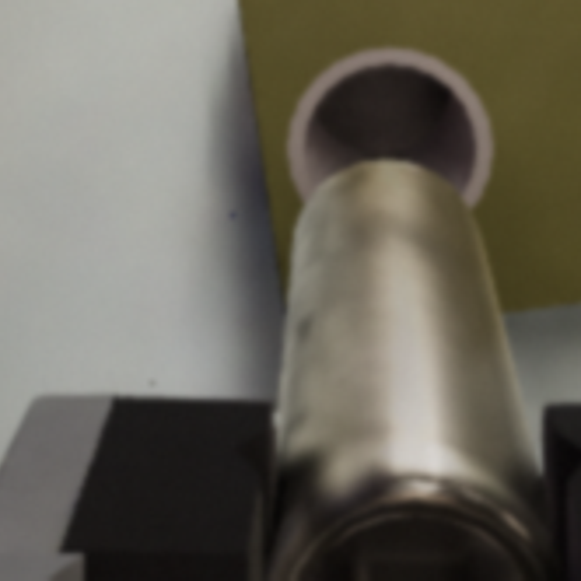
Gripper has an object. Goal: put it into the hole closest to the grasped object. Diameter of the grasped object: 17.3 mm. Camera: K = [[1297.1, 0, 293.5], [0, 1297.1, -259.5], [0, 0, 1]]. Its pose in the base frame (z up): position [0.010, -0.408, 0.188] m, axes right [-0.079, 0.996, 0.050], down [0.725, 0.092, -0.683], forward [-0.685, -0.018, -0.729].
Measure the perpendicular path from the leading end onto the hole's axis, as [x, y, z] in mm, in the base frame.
[-0.6, 1.7, 0.6]

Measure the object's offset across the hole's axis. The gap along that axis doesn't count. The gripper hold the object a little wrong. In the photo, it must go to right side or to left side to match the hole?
Right side

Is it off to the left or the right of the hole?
left

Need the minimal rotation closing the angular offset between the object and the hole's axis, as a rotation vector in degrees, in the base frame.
[-1, -2, 1]

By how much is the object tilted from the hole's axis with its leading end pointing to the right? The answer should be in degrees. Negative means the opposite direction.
1.4

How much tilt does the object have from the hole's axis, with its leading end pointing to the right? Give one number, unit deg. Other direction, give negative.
1.4

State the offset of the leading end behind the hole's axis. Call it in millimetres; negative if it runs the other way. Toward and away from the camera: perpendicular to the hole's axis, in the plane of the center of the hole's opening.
0

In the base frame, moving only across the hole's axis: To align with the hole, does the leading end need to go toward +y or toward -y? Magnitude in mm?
2 mm +y

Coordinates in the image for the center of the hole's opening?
(390, 148)

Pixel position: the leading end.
(386, 247)

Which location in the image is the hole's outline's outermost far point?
(402, 233)

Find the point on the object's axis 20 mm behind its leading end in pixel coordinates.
(394, 357)

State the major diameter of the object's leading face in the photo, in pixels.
188

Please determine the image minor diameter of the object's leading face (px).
181

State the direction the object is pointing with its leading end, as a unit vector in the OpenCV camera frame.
[0.04, -0.04, 1.00]

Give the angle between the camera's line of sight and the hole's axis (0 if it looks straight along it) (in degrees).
18.3

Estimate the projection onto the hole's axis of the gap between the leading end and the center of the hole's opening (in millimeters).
26

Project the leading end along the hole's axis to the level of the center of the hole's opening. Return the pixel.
(374, 154)

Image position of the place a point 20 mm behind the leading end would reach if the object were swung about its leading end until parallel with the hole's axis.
(400, 351)

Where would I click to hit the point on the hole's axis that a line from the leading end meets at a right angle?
(405, 240)
